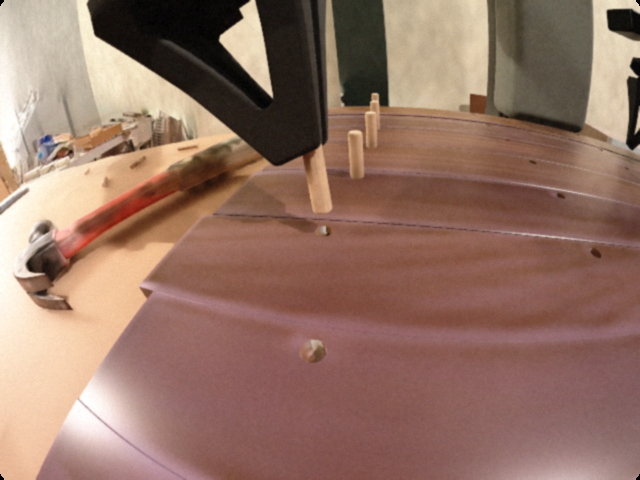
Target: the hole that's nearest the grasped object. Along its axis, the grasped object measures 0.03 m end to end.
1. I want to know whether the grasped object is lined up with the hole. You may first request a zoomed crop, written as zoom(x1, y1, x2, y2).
zoom(250, 110, 390, 250)
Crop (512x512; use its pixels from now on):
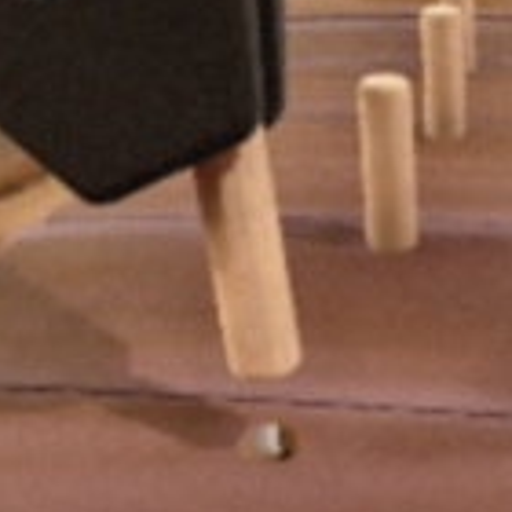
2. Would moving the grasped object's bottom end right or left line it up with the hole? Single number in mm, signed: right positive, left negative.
0
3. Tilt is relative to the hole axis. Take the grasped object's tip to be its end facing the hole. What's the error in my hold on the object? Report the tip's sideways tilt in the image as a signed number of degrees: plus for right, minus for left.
3.6°
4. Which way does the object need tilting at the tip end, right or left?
Left
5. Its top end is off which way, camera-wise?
Away from the camera.
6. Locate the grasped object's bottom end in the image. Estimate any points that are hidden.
(267, 369)
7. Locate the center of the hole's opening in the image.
(269, 443)
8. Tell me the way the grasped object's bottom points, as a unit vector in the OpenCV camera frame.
[0.17, 0.89, 0.41]
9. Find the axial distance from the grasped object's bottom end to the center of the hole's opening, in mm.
7
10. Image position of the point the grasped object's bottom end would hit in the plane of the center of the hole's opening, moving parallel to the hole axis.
(275, 446)
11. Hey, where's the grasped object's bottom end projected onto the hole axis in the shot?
(260, 367)
